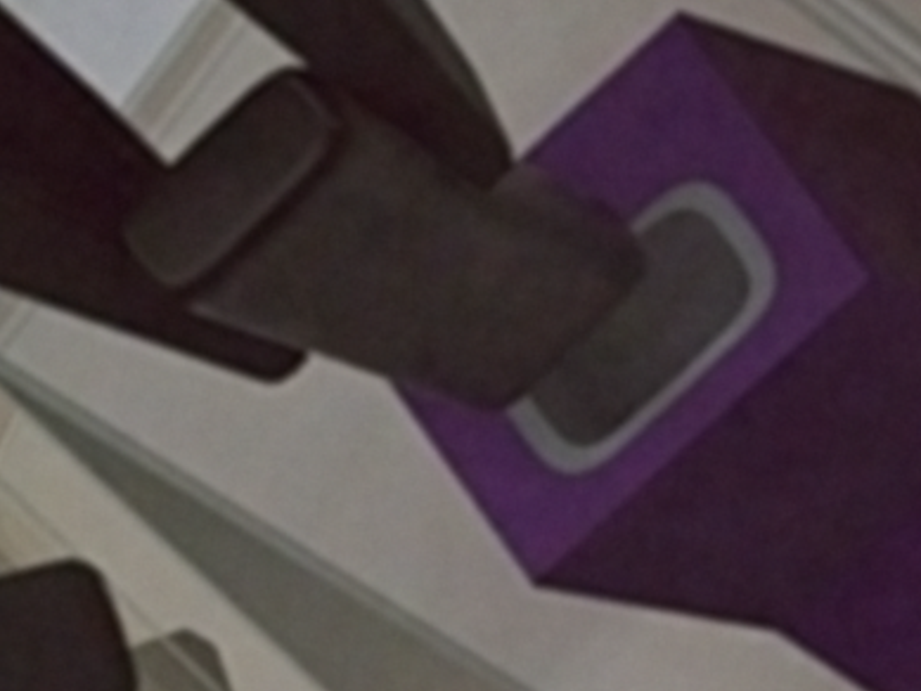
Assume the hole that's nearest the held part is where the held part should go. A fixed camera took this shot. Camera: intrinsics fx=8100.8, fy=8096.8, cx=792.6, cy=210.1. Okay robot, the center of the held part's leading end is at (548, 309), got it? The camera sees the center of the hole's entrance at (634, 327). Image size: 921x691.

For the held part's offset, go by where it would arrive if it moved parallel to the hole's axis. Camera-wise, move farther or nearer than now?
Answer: Nearer

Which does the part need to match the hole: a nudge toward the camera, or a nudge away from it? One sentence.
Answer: It needs a nudge toward the camera.

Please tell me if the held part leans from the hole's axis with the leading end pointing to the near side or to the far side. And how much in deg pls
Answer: far side, 4°

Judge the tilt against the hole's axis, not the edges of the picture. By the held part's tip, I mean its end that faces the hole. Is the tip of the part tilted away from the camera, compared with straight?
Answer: Yes

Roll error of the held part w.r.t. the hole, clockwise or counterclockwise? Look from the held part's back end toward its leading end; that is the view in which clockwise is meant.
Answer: counterclockwise

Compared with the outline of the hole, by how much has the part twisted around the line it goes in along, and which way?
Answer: Anticlockwise, 2°.

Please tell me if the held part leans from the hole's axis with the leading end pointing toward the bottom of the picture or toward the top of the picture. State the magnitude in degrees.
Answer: down, 3°

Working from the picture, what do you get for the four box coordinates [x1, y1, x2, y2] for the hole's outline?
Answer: [519, 207, 750, 447]

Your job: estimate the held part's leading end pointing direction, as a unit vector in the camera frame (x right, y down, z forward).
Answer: [0.34, 0.16, 0.93]

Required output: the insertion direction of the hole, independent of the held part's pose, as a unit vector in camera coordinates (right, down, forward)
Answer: [0.42, 0.12, 0.90]

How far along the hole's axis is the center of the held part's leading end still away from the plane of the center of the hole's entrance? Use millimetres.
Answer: 5.8 mm

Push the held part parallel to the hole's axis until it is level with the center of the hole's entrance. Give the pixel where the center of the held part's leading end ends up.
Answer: (582, 318)

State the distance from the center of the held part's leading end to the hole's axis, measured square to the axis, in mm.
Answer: 4.4 mm
